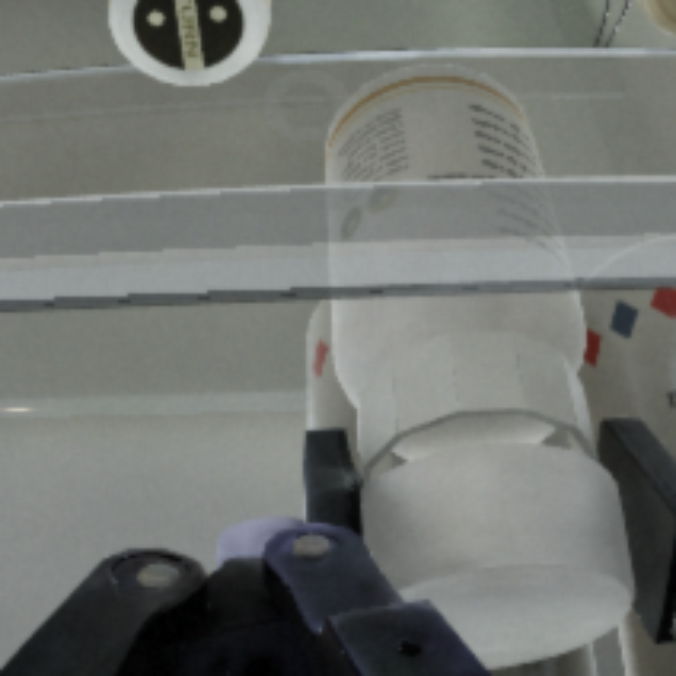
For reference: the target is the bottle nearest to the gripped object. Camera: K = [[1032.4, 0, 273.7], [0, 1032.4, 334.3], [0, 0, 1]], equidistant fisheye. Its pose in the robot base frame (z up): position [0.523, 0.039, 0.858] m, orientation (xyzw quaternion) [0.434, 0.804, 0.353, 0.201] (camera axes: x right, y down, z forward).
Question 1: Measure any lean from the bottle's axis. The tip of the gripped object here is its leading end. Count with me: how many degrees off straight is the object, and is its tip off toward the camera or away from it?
4 degrees, toward the camera.

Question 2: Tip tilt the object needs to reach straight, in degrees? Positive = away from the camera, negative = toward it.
+4°

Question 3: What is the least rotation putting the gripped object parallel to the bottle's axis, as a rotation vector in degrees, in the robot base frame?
[3, -3, 0]
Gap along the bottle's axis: 3.4 mm

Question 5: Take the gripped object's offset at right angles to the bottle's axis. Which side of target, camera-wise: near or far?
Far.

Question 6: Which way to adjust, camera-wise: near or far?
Near.

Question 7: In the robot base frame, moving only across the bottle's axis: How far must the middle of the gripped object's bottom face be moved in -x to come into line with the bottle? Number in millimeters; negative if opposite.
3.0
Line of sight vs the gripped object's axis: 63°
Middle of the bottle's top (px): [479, 483]

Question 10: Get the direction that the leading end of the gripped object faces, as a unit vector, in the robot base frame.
[-0.05, -0.06, -1.00]

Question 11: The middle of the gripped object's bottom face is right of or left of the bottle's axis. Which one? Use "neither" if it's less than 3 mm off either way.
neither
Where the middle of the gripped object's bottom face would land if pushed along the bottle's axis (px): [478, 497]
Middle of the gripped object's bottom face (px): [480, 515]
